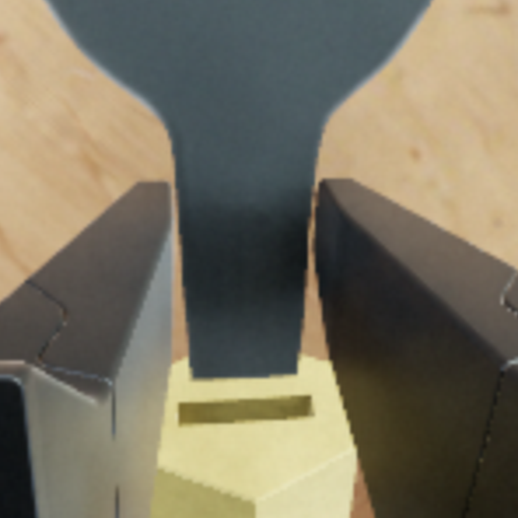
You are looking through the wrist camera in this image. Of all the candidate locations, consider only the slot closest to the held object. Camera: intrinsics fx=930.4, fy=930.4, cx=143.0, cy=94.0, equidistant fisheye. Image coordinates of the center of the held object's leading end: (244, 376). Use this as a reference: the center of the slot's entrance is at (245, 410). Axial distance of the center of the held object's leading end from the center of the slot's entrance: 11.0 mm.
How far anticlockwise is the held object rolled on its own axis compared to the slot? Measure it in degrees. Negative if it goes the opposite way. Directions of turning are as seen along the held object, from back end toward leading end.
-1

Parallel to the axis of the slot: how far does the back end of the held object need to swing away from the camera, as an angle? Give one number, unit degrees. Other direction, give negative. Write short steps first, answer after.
If it were straight, the held object would be seen about 48° from end-on
It's seen about 52° from end-on
Its back end leans 52 - 48 = 4° further from the camera, so its leading end points nearer to the camera
Answer: -4

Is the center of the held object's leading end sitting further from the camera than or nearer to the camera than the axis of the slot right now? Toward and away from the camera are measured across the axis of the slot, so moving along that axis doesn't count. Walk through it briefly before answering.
Leading end at (244, 376), slot at (245, 410)
Gap along the axis ≈ 11.0 mm
Pushed straight in, it lands at (243, 433)
Its miss has a component of 23.0 px nearer to the camera
Scale that way ≈ 4.9 px/mm
Offset = 23.0 / 4.9 = 4.7 mm
Answer: Nearer

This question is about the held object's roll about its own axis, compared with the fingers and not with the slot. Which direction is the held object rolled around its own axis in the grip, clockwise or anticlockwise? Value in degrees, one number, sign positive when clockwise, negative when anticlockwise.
1
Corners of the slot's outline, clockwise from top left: (177, 402), (310, 394), (315, 417), (178, 425)
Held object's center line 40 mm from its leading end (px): (243, 93)
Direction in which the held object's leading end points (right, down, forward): [0.05, 0.94, 0.35]
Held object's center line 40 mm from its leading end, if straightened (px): (242, 104)
